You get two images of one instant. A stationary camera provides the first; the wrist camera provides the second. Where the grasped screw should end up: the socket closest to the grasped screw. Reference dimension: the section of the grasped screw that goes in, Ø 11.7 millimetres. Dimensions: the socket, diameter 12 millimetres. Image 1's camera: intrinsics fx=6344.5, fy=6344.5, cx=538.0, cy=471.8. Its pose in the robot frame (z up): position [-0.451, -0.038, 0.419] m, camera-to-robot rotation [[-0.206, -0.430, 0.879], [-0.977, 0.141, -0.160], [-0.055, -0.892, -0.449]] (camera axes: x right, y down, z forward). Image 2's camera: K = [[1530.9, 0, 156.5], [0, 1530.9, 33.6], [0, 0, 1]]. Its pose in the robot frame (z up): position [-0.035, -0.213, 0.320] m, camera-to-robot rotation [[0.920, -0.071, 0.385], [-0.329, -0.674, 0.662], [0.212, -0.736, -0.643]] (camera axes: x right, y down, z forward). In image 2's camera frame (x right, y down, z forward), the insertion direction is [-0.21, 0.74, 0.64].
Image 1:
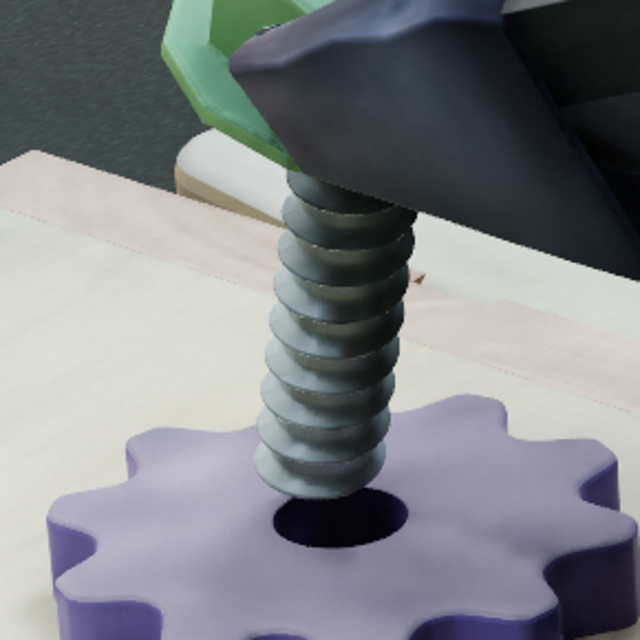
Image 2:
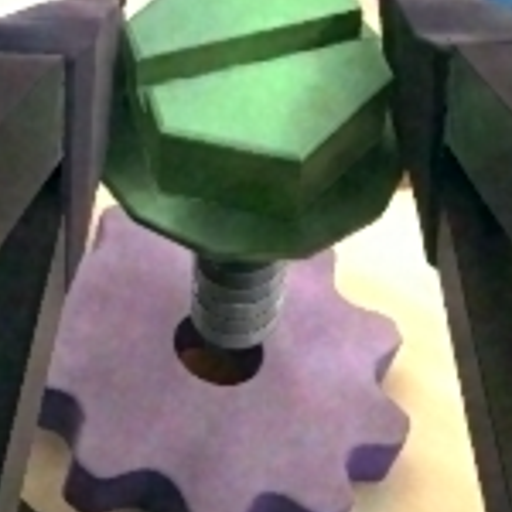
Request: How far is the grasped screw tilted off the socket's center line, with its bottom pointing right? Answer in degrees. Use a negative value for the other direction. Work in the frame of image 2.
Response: 8
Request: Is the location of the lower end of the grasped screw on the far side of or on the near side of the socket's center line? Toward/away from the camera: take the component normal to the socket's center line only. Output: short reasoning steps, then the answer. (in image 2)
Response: Image 2: bottom at (231, 313), socket at (218, 346)
Image 1: bottom at (312, 471), socket at (340, 516)
Let g be the gap along the axis, d the offset away from image 2's camera, and s the offset to the right in image 2
s ≈ 0.0 mm
In image 2 it looks 4.5 mm out along the axis: 0.64 g + 0.77 d = 4.5
In image 1 it looks -2.1 mm across the axis (right is positive): -0.86 d + 0.5 s = -2.1
Solving: g = 4.1 mm, d = 2.4 mm
Answer: far side
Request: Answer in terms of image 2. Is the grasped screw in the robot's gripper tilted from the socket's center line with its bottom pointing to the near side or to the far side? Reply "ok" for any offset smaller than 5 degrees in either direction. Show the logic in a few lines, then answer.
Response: Bottom at (231, 313)
50 mm back along its center line: (248, 93)
If it were straight, that would be at (343, 30)
The difference has a component of 77.7 px to the near side
At about 5.97 px/mm, that's 77.7 / 5.97 = 13.0 mm
Its rear end leans asin(13.0 / 50) = 15° that way, so its bottom points to the far side
Answer: far side
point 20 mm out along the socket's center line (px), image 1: (324, 312)
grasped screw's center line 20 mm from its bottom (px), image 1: (335, 297)
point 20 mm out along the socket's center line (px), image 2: (257, 247)
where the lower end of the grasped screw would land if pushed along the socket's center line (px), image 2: (224, 332)
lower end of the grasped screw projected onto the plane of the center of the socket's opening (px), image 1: (316, 511)
